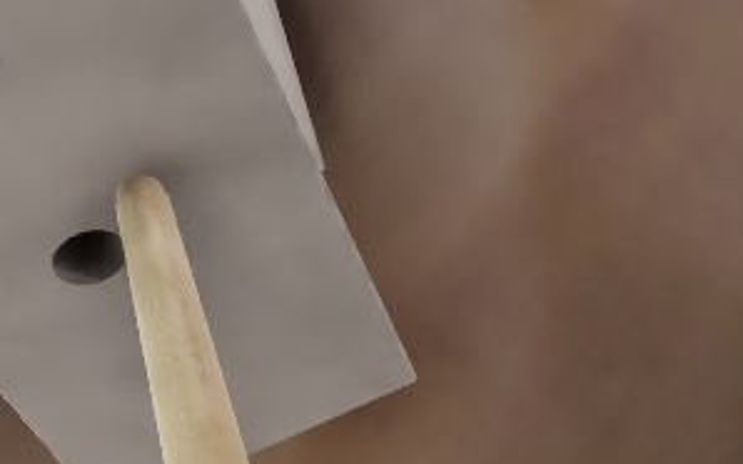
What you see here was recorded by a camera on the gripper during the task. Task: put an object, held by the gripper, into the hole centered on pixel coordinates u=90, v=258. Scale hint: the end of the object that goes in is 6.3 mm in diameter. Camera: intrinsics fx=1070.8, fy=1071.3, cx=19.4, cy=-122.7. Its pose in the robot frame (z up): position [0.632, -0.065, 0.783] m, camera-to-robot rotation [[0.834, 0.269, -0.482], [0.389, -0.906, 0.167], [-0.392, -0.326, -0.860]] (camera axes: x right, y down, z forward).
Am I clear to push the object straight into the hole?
No. Tilt the object's tail end 4.2 degrees right, pivoting on its leading end. Move the object 7 mm left and 9 mm away from the camera. Then guide it straight in.
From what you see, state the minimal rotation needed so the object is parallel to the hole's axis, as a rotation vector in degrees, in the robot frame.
[0, 3, 3]
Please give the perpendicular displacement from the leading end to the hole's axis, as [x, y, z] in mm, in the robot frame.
[-3.4, -9.6, -5.2]
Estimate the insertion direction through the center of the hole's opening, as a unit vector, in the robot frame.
[-0.68, 0.52, -0.51]
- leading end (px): (138, 186)
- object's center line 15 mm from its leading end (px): (168, 309)
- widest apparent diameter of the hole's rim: 78 px
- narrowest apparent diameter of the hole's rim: 52 px
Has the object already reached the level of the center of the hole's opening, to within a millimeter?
yes
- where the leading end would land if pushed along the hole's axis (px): (136, 182)
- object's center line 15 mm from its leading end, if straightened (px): (180, 307)
